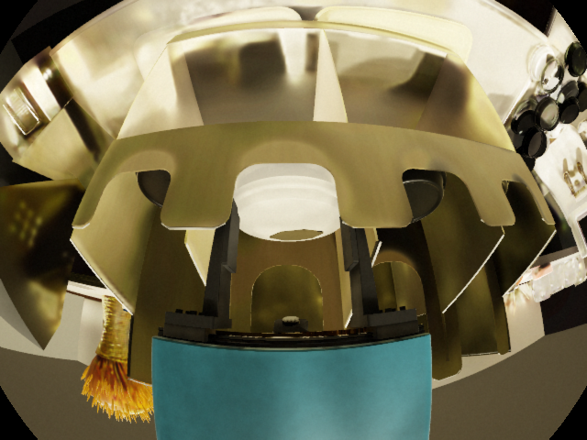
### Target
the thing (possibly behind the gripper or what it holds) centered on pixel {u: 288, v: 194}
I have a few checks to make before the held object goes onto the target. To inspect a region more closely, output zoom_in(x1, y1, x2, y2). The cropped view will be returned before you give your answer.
zoom_in(160, 80, 380, 300)
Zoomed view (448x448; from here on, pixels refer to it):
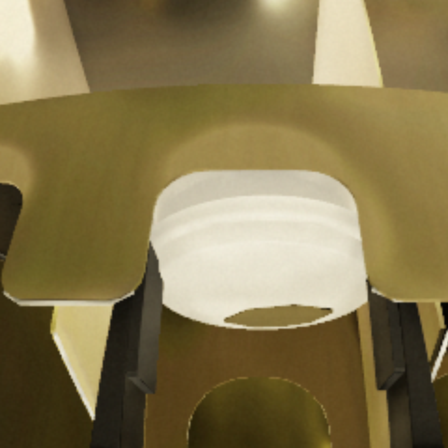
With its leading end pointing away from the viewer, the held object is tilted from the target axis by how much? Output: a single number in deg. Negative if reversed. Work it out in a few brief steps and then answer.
Leading end at (264, 265)
10 mm back along its center line: (264, 290)
If it were straight, that would be at (264, 289)
The difference has a component of 1.6 px away from the viewer
At about 1.39 px/mm, that's 1.6 / 1.39 = 1.2 mm
Its tail end leans asin(1.2 / 10) = 7° that way, so its leading end points toward the viewer
Answer: -7
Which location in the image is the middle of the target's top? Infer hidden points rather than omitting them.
(263, 233)
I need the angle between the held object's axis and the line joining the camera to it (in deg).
64
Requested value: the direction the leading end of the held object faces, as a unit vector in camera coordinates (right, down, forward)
[-0.02, -0.92, 0.39]
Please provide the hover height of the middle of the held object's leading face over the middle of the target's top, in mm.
16.5
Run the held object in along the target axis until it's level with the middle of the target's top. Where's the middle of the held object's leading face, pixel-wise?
(264, 228)
